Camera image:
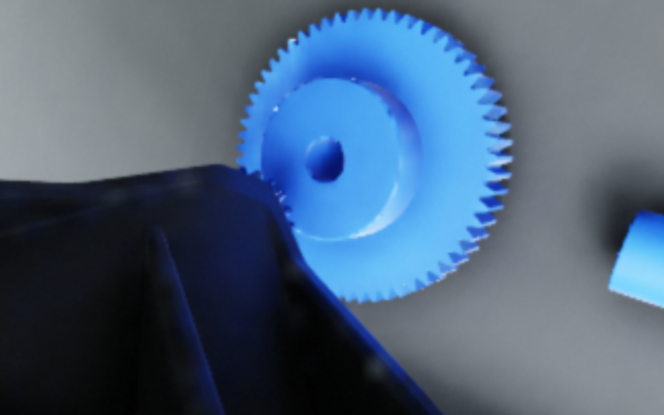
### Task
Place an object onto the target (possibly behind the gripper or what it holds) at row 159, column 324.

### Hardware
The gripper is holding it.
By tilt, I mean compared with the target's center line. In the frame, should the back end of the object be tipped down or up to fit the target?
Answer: up
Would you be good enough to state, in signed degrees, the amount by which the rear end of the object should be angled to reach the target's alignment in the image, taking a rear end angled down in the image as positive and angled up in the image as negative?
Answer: -13°
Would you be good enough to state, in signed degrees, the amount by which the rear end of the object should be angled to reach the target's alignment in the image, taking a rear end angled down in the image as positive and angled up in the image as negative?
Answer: -13°
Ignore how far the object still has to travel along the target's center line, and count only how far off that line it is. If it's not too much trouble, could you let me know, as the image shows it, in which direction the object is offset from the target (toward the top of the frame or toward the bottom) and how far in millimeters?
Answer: Toward the bottom of the frame, 11 mm
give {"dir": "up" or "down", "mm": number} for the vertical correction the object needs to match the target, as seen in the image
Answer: {"dir": "up", "mm": 11}
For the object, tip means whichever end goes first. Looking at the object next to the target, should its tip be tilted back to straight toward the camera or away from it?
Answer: Its tip should be tilted back toward the camera.
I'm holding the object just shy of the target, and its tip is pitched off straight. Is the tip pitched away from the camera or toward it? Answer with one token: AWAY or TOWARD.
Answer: AWAY
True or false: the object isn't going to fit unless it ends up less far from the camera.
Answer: True
